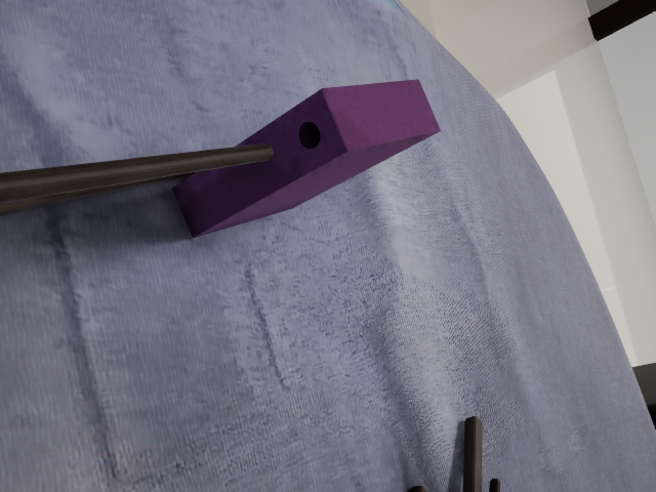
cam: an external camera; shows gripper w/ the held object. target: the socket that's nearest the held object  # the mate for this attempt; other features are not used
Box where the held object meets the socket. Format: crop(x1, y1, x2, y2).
crop(200, 30, 400, 230)
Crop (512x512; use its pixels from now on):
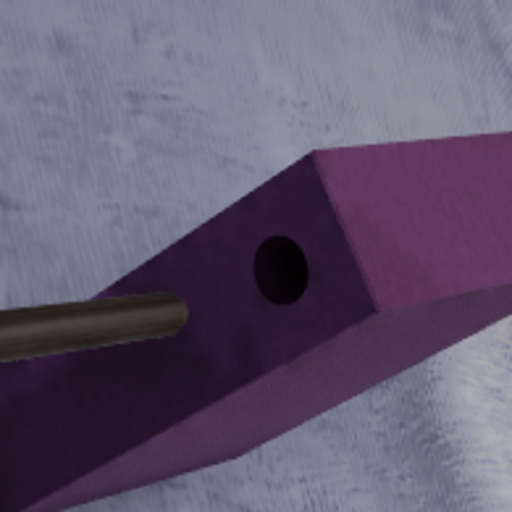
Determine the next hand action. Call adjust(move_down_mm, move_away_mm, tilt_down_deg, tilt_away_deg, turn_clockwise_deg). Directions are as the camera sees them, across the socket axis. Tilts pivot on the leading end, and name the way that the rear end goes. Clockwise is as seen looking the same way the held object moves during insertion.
adjust(-2.4, -6.0, 2, 4, 0)
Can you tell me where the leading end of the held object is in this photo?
(175, 312)
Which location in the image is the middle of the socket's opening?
(280, 270)
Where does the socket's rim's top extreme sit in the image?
(274, 235)
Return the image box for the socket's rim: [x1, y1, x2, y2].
[253, 235, 308, 305]
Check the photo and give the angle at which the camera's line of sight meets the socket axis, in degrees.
39 degrees
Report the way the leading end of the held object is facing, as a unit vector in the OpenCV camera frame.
[0.56, -0.20, 0.81]
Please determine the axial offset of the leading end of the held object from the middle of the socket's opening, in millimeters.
11.1 mm
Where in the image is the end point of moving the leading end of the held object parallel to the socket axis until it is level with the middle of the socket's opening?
(242, 299)
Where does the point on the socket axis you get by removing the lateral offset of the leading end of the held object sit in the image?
(213, 282)
